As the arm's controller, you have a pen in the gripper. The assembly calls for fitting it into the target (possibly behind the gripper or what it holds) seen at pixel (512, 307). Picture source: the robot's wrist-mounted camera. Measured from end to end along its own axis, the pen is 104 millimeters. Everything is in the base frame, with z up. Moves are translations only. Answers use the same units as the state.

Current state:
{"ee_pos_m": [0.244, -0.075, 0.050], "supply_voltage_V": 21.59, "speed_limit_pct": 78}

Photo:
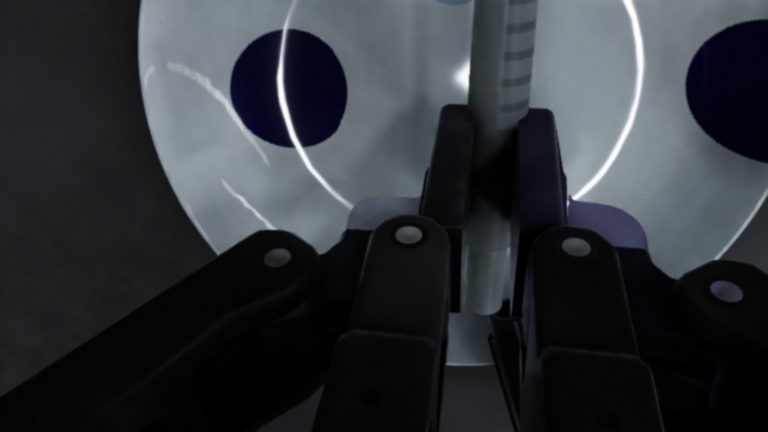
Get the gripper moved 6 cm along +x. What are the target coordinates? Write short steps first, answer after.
Now at [0.244, -0.075, 0.050]
Move by [0.060, 0.000, 0.000]
x: 0.244 + 0.060 = 0.304
y: -0.075 + 0.000 = -0.075
z: 0.050 + 0.000 = 0.050
So: [0.304, -0.075, 0.050]
